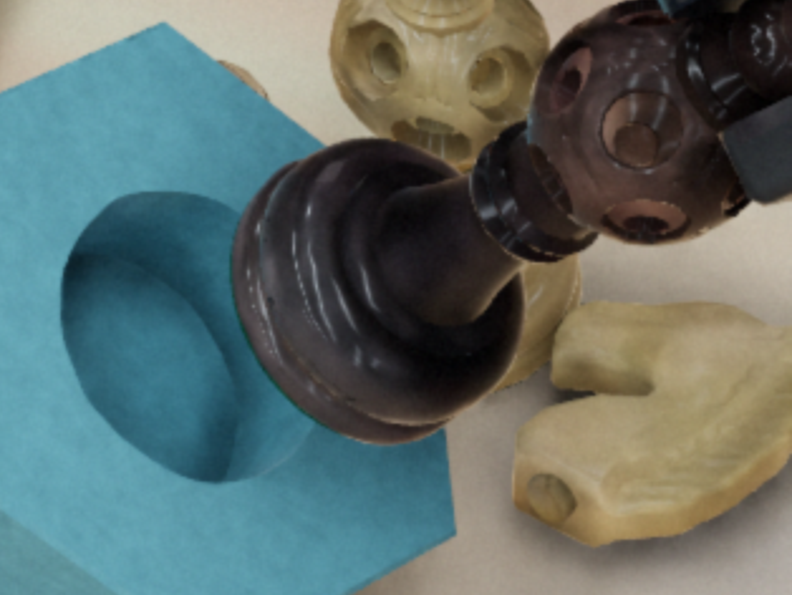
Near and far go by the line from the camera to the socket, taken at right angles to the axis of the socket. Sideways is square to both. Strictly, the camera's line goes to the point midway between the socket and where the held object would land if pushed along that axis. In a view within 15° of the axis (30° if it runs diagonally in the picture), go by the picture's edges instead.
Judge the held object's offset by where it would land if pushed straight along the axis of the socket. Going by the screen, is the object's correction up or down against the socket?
The correction is up on the screen.
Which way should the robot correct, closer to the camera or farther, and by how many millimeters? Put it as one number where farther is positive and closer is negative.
-5.0 mm
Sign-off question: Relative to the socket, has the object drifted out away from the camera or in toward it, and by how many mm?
Out away from the camera, 5.0 mm
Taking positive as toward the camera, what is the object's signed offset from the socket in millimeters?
-5.0 mm
